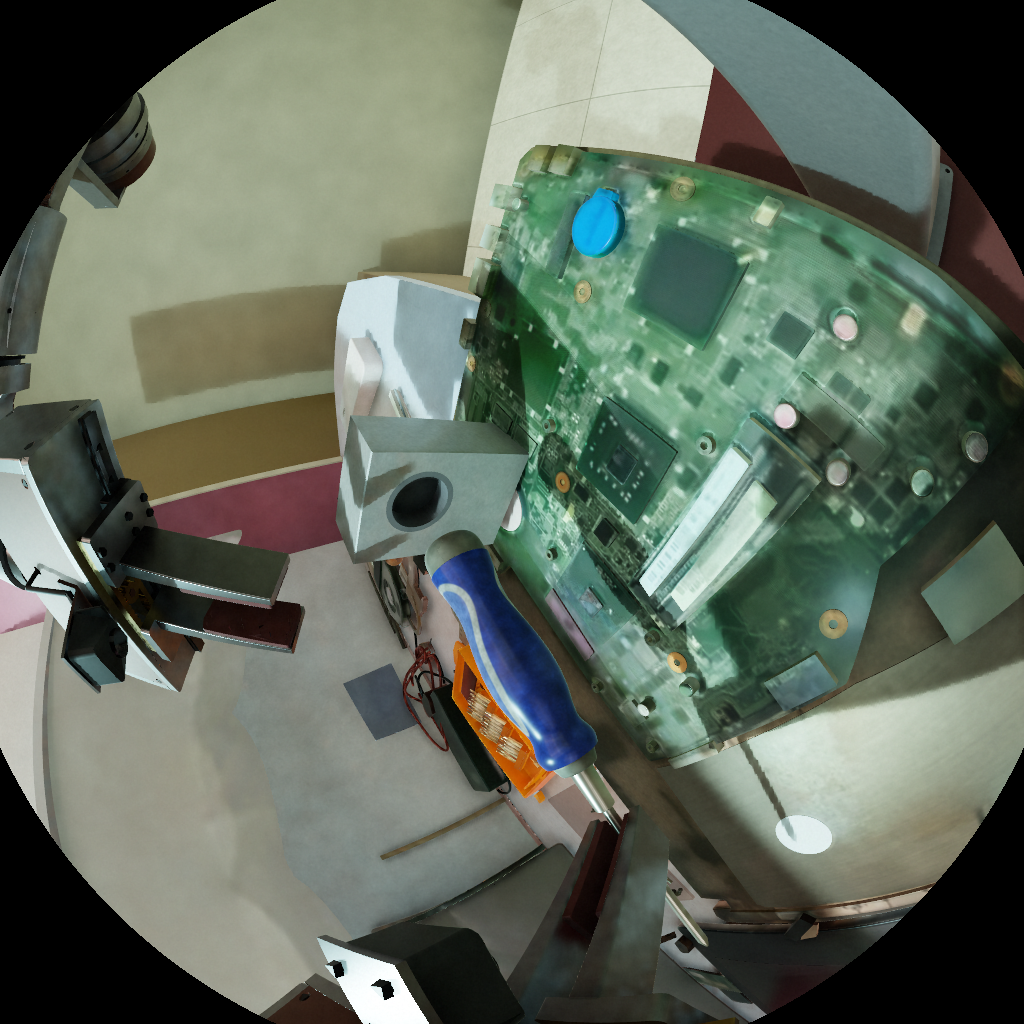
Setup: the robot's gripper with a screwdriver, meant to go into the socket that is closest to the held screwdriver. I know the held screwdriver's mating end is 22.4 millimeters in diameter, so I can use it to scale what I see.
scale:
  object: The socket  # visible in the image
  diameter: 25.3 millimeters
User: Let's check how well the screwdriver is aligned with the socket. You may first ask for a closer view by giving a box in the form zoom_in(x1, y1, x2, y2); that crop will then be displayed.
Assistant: zoom_in(270, 440, 600, 770)
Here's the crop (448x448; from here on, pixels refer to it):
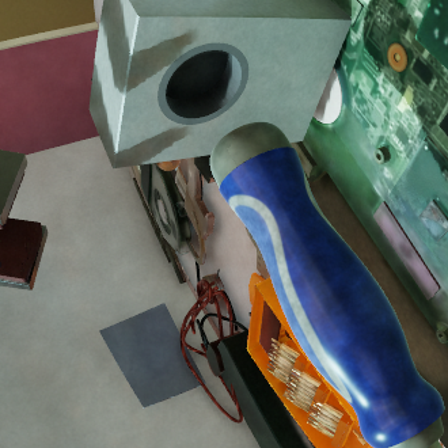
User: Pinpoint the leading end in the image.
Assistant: [238, 135]
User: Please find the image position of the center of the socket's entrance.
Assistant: [204, 85]
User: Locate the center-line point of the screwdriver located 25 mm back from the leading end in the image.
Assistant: [281, 213]
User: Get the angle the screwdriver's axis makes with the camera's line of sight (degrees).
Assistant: 66
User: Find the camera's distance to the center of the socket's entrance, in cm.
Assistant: 16.1 cm
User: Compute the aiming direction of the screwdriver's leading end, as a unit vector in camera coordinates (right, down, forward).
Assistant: [-0.50, -0.78, 0.39]
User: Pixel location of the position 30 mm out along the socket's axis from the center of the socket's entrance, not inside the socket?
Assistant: [249, 150]
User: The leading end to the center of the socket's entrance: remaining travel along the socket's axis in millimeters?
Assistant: 23.4 mm
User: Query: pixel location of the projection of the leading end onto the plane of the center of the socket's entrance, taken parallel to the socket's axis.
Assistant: [204, 86]
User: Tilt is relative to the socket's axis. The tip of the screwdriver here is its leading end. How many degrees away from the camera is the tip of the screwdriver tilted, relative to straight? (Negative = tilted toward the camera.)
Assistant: -14°
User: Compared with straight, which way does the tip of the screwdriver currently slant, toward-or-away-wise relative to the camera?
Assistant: Toward the camera
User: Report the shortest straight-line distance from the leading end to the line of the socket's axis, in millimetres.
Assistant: 0.1
